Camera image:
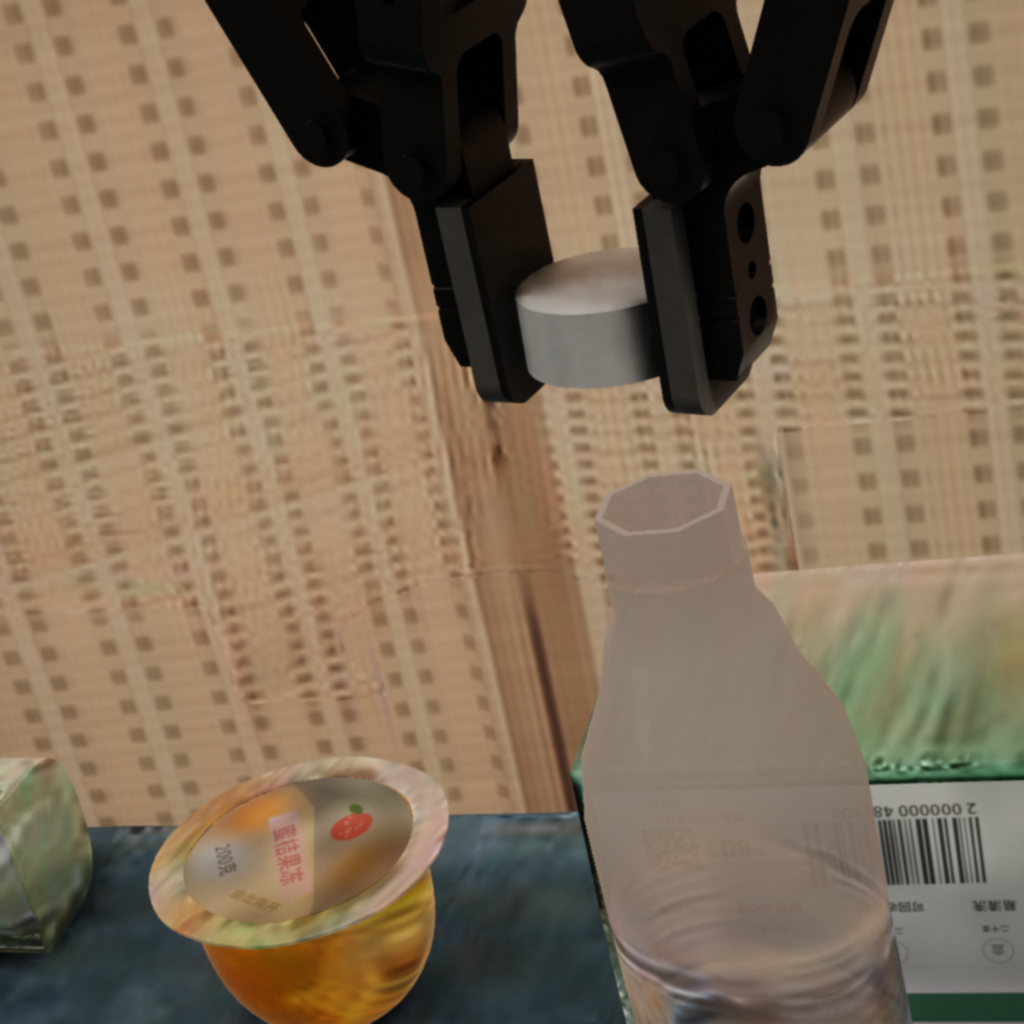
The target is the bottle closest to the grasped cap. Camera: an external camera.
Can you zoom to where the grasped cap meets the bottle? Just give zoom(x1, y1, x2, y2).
zoom(370, 160, 840, 630)
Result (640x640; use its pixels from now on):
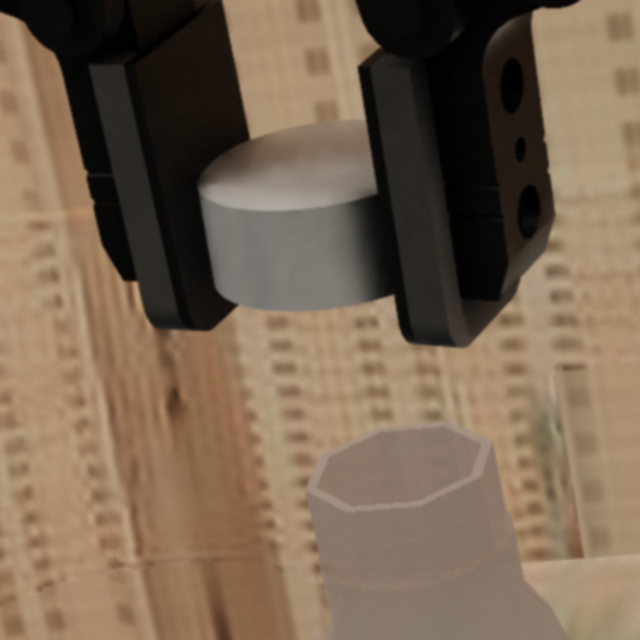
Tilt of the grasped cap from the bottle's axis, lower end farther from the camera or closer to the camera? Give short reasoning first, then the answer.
If it were straight, the grasped cap would be seen about 68° from end-on
It's seen about 69° from end-on
Its top leans 69 - 68 = 1° farther from the camera, so its lower end points closer to the camera
So: Closer
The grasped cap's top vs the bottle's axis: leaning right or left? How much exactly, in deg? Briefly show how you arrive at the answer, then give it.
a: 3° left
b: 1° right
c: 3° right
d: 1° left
Lower end at (334, 263)
10 mm back along its center line: (322, 188)
If it were straight, that would be at (318, 189)
The difference has a component of 4.1 px right
At about 8.11 px/mm, that's 4.1 / 8.11 = 0.5 mm
Its top leans asin(0.5 / 10) = 3° that way, so its lower end points left
So: c
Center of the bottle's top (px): (398, 465)
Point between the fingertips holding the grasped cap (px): (328, 261)
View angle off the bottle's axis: 64°
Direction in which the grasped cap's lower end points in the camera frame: [0.16, 0.90, 0.41]
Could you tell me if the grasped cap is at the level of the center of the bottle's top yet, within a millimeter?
No
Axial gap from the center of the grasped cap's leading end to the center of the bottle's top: 29.8 mm
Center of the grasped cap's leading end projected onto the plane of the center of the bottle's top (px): (378, 472)
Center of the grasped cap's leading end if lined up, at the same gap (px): (355, 256)
